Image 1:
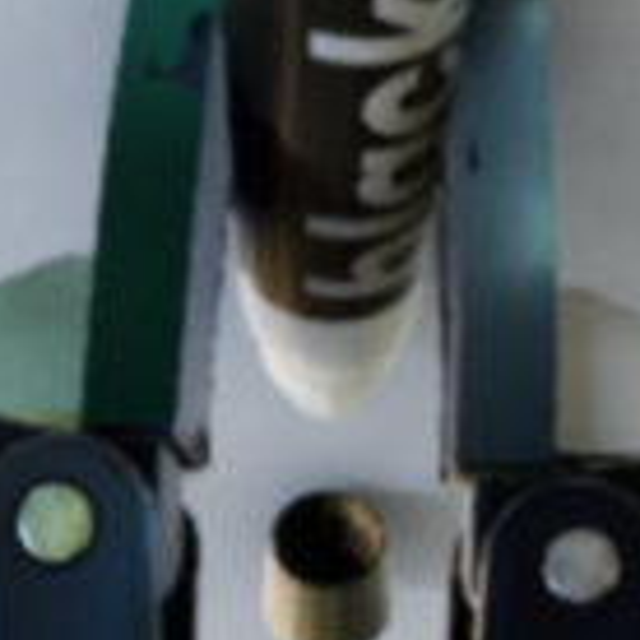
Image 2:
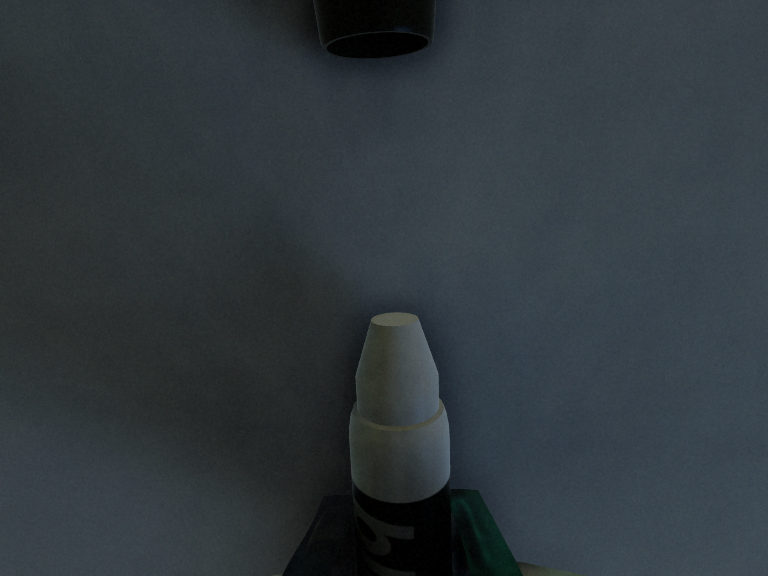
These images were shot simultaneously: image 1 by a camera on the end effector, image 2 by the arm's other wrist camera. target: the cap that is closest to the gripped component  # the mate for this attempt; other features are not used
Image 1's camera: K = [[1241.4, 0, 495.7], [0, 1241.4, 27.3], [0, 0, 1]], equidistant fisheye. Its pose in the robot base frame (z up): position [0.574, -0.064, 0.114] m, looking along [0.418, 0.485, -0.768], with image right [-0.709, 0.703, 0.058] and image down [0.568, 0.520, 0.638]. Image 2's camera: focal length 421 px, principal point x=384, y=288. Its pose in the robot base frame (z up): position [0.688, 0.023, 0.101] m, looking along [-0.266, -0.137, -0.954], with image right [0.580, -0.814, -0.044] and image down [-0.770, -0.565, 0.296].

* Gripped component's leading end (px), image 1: x=325, y=388
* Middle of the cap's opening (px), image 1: x=327, y=538
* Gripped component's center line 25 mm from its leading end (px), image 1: x=330, y=262
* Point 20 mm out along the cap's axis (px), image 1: x=328, y=467
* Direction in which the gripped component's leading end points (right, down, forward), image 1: [-0.13, 0.71, 0.69]
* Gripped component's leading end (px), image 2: x=394, y=318
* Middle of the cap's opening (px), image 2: x=377, y=46
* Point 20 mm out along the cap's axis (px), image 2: x=385, y=188
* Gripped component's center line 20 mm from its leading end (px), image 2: x=398, y=425
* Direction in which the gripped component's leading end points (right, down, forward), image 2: [-0.04, -0.98, -0.21]
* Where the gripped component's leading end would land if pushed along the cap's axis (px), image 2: x=379, y=42
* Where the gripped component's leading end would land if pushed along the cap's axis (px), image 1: x=325, y=552

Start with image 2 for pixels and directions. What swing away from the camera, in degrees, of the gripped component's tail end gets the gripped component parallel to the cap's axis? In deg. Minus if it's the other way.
+5

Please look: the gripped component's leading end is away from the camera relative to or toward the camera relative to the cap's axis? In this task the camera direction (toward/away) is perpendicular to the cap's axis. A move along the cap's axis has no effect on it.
Toward

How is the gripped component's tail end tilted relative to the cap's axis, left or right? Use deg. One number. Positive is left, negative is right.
+1

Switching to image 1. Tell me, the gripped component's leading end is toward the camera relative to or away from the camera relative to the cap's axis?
Toward

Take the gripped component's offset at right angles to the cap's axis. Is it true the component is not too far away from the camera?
Yes

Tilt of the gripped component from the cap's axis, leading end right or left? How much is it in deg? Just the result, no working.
Left, 1 degree

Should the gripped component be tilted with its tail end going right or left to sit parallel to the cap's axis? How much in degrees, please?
Left, 1 degree
